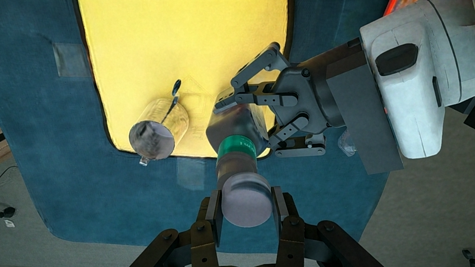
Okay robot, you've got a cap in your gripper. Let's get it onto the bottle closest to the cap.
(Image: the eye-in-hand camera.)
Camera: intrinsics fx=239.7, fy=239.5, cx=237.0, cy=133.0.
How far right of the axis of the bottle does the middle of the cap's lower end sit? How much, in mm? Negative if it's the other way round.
9
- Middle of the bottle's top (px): (235, 186)
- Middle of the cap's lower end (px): (246, 191)
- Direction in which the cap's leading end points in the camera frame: [0.01, -0.45, 0.89]
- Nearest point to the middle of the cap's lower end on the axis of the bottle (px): (235, 189)
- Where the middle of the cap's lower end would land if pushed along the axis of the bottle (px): (246, 188)
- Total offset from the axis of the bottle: 9 mm
